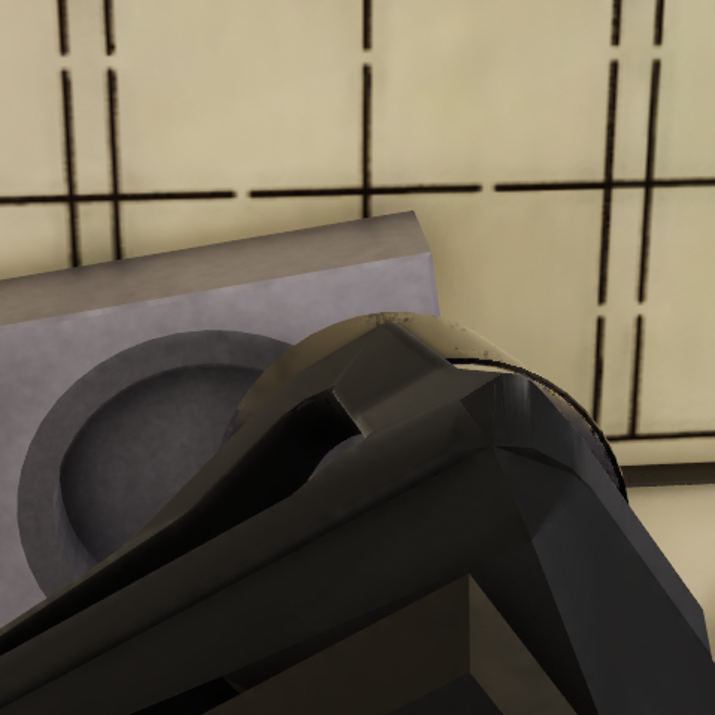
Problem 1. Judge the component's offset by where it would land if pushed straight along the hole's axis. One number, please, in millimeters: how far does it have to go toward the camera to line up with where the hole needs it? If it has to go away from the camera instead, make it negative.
-20.4 mm
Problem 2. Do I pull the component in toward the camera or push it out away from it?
Push it out away from the camera, 20.4 mm.
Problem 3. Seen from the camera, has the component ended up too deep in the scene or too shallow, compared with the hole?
Too shallow
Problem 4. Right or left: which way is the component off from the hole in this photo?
It's off to the right.
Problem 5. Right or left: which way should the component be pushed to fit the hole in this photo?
It should be pushed to the left.
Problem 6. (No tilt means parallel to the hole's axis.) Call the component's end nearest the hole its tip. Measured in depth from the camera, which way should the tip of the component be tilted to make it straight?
Toward the camera
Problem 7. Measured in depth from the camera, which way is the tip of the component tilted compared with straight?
Away from the camera
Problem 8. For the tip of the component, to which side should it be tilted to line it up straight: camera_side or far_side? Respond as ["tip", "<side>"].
["tip", "camera_side"]
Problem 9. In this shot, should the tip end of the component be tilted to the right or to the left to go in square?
It should be tilted to the right.
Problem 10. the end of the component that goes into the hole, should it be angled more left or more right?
right
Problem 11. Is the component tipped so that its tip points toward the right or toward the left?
Its tip points toward the left.
